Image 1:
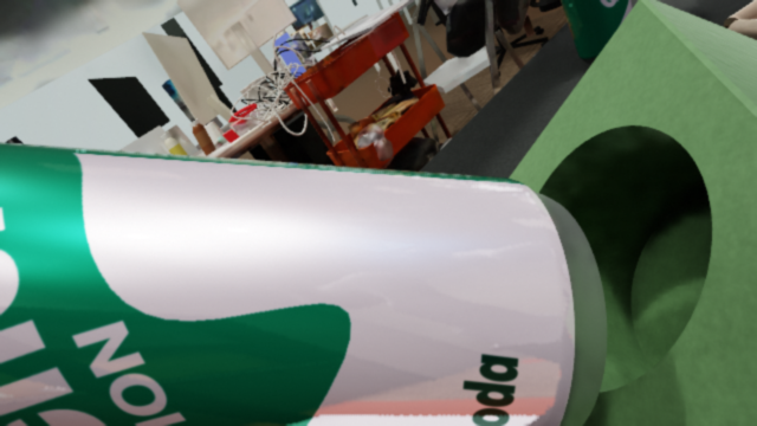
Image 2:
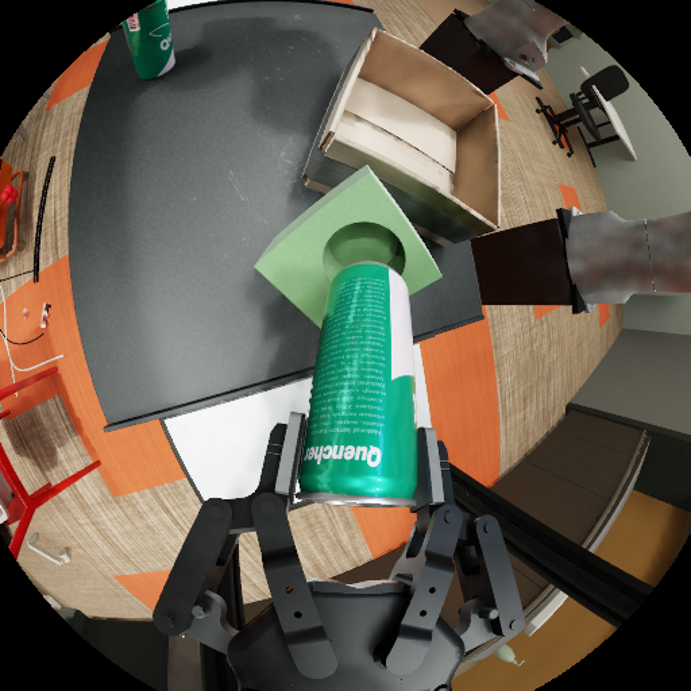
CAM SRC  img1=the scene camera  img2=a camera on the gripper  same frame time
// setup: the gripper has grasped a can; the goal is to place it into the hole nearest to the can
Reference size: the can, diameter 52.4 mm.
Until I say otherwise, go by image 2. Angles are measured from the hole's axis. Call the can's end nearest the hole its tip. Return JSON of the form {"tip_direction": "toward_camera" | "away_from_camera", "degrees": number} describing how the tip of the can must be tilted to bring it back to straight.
{"tip_direction": "away_from_camera", "degrees": 11}
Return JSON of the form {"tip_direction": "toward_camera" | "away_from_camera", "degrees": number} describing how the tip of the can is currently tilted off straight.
{"tip_direction": "toward_camera", "degrees": 11}
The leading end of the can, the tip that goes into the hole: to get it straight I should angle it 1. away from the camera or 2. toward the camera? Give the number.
1
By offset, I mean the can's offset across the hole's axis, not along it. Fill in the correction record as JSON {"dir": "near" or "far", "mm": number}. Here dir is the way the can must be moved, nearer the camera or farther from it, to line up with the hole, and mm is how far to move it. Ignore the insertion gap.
{"dir": "near", "mm": 14.7}
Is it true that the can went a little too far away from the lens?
Yes
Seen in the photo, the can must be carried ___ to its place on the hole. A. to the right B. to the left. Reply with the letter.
B
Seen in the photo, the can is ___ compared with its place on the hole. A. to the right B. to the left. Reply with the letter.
A
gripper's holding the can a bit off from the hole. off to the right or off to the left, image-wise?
to the right
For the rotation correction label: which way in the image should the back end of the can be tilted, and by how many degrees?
Right, 4°
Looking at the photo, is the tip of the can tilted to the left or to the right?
To the right.
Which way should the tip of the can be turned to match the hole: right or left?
Left
